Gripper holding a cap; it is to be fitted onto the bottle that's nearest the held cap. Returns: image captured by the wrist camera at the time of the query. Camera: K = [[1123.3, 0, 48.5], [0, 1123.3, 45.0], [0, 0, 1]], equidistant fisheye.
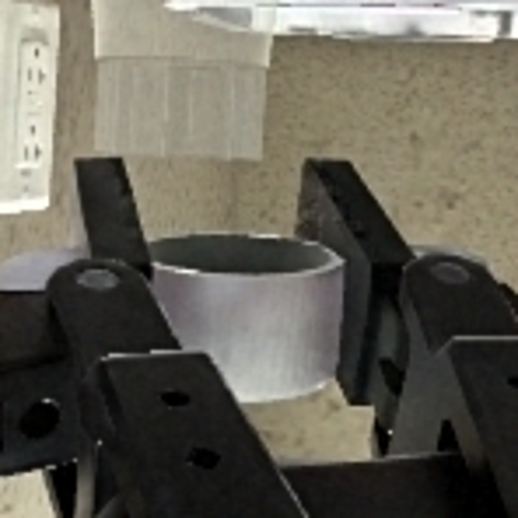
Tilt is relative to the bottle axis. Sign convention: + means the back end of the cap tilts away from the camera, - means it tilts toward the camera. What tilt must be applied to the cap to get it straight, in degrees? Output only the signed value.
-5

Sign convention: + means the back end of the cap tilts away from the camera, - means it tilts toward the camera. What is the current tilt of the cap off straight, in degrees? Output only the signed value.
+5

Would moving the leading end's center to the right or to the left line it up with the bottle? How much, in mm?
Left, 9.3 mm

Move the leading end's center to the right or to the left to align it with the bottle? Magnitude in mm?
Left, 9.3 mm

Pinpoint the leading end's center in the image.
(235, 253)

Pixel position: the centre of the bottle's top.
(176, 155)

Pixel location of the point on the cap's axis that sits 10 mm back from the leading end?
(231, 323)

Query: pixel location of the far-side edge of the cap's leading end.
(233, 232)

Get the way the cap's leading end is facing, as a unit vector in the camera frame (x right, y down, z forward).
[0.03, -1.00, -0.02]

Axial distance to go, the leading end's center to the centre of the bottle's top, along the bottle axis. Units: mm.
12.7 mm

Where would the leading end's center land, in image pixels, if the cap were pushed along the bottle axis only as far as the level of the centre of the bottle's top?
(241, 161)

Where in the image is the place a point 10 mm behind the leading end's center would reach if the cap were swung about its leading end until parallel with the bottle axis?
(230, 324)

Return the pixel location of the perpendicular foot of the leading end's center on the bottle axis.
(171, 240)
